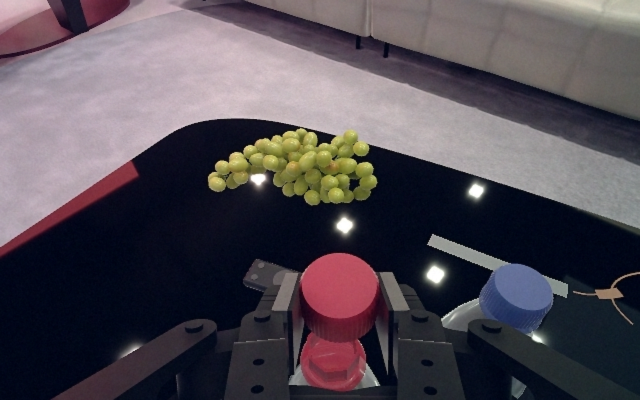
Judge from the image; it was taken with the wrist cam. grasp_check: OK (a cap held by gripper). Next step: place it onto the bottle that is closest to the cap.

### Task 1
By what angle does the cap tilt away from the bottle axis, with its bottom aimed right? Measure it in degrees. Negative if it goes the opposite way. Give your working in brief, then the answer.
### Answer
Bottom at (339, 305)
10 mm back along its center line: (339, 292)
If it were straight, that would be at (339, 291)
The difference has a component of 0.4 px left
At about 2.68 px/mm, that's 0.4 / 2.68 = 0.1 mm
Its back end leans asin(0.1 / 10) = 1° that way, so its bottom points right
Final answer: 1
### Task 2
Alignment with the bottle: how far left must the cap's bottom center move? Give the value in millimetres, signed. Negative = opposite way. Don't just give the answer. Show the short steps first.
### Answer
Bottom at (339, 305), bottle at (333, 345)
Gap along the axis ≈ 33.9 mm
Pushed straight on, it lands at (338, 342)
Its miss has a component of 5.9 px right
Scale that way ≈ 2.2 px/mm
Offset = 5.9 / 2.2 = 2.7 mm
Final answer: 2.7
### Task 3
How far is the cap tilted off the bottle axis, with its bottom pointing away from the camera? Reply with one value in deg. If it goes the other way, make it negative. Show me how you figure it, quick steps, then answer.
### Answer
If it were straight, the cap would be seen about 29° from end-on
It's seen about 28° from end-on
Its back end leans 29 - 28 = 1° toward the camera, so its bottom points away from the camera
Final answer: 1
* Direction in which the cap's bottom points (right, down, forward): [0.04, 0.69, 0.72]
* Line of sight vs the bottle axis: 24°
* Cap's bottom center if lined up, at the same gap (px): (332, 307)
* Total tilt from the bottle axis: 1°
